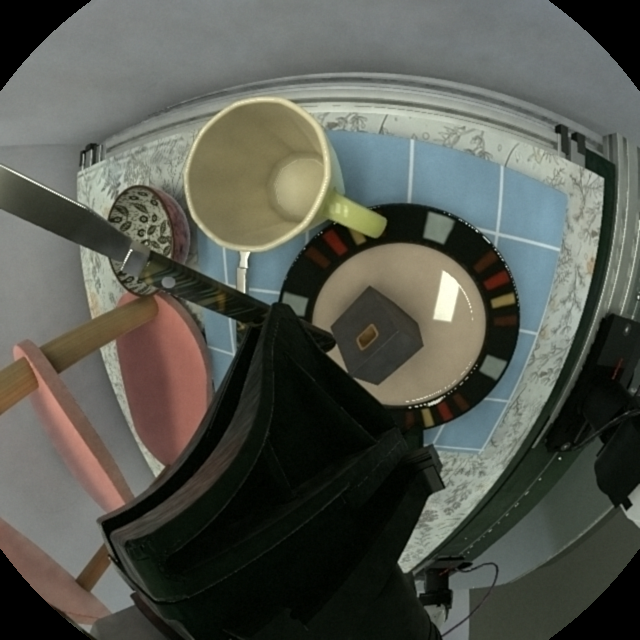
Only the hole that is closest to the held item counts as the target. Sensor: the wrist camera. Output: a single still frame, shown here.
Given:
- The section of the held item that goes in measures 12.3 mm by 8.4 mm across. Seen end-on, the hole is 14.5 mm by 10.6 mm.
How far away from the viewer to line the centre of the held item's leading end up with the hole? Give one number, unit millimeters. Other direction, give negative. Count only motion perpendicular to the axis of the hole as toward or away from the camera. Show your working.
Leading end at (330, 344), hole at (367, 337)
Gap along the axis ≈ 29.6 mm
Pushed straight in, it lands at (361, 357)
Its miss has a component of 3.8 px toward the viewer
Scale that way ≈ 1.0 px/mm
Offset = 3.8 / 1.0 = 3.8 mm
=> 3.8

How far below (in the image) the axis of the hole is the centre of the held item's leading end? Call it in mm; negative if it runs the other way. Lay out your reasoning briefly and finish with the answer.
Leading end at (330, 344), hole at (367, 337)
Gap along the axis ≈ 29.6 mm
Pushed straight in, it lands at (361, 357)
Its miss has a component of 21.0 px toward the bottom of the picture
Scale that way ≈ 1.43 px/mm
Offset = 21.0 / 1.43 = 14.7 mm
=> 14.7

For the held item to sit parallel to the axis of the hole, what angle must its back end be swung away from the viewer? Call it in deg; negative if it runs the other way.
12

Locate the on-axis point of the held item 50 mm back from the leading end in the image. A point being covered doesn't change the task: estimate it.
(270, 319)

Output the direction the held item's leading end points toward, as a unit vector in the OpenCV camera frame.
[0.62, 0.31, 0.72]

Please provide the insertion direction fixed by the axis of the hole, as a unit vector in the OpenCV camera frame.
[0.75, 0.36, 0.55]
